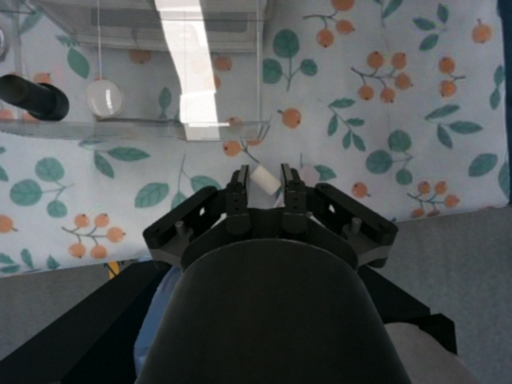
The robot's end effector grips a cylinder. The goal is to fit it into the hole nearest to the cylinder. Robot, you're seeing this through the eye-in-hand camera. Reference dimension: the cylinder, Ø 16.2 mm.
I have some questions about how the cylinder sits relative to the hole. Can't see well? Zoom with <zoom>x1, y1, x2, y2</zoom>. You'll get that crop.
<zoom>230, 150, 330, 250</zoom>
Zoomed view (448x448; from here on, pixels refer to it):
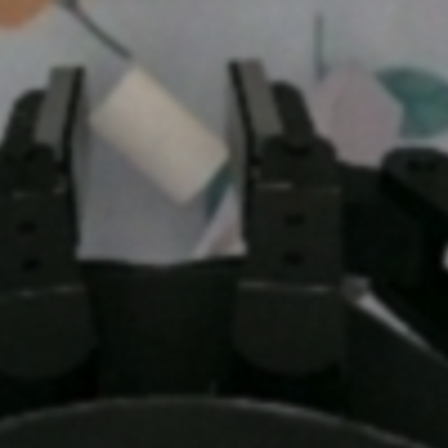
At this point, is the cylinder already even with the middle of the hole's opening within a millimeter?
no
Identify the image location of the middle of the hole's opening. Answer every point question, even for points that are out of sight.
(234, 232)
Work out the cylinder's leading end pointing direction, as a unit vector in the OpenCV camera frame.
[0.75, 0.66, 0.10]
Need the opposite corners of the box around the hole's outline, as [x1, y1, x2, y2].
[203, 201, 265, 263]
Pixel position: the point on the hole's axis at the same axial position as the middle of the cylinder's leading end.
(195, 193)
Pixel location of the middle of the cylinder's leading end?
(205, 177)
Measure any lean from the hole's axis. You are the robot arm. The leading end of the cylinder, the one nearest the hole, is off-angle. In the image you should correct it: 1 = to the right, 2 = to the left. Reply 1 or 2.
2
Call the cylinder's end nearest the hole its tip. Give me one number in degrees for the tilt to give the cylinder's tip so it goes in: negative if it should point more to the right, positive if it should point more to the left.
+3°
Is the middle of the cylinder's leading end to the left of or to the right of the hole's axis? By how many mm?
right, 4 mm
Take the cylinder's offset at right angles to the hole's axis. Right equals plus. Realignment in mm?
-4 mm
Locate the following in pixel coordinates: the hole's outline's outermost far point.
(228, 226)
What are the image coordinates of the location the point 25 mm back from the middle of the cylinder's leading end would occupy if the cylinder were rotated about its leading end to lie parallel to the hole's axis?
(122, 93)
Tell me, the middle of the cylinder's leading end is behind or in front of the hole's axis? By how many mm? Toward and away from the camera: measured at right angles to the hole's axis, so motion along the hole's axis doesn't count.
Unclear from this view: somewhere between 2 mm behind and 21 mm behind. A closer look or another angle would help.
